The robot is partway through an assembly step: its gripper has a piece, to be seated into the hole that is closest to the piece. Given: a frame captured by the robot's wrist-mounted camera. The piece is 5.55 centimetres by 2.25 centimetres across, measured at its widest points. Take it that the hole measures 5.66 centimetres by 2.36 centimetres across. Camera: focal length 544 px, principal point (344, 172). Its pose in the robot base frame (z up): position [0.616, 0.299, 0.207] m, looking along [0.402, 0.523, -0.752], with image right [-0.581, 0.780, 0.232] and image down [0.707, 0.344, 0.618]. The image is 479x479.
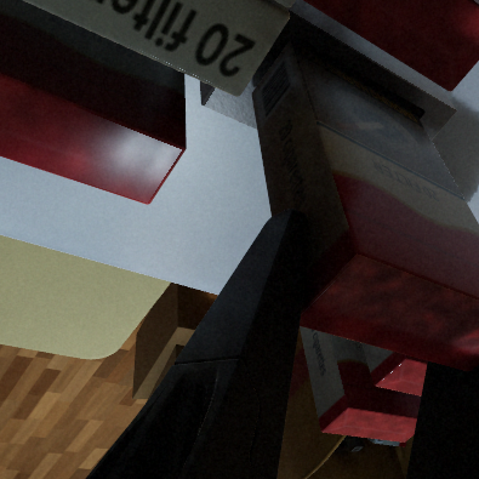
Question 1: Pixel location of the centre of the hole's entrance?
(346, 104)
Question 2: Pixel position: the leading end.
(338, 105)
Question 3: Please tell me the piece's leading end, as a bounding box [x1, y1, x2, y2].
[249, 38, 418, 160]
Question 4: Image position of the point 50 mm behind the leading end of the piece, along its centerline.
(377, 205)
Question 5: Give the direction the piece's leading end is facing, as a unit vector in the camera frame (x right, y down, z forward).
[-0.21, -0.63, 0.75]
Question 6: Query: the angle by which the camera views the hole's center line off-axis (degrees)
34.7°
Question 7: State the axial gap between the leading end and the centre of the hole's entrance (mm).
2.8 mm
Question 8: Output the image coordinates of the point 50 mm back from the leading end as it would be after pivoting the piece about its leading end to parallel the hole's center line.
(380, 204)
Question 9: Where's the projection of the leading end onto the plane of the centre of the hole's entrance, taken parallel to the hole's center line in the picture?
(337, 101)
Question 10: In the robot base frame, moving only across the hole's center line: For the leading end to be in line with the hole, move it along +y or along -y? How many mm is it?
+y, 3.6 mm
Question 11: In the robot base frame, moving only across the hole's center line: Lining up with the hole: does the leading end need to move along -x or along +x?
-x
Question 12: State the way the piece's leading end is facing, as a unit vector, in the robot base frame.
[-0.02, 0.01, -1.00]
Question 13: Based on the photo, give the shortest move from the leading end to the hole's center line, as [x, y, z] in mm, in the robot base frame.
[-0.7, 3.6, 0.0]
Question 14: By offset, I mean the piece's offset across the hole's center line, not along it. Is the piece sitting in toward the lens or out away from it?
in
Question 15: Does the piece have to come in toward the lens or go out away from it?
out
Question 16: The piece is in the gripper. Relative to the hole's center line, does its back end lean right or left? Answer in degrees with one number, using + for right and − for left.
-1.2
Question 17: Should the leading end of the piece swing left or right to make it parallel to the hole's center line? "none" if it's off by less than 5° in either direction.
none
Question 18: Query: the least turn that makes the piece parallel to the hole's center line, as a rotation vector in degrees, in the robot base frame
[-1, -1, 0]
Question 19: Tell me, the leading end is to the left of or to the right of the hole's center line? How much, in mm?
Left, 2.5 mm
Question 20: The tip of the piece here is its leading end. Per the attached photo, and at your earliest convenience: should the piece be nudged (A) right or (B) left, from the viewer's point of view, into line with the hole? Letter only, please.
A
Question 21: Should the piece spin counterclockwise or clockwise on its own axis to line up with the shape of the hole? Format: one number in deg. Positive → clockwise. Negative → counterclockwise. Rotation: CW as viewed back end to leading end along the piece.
-1.5
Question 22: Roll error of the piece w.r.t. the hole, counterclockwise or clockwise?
Clockwise
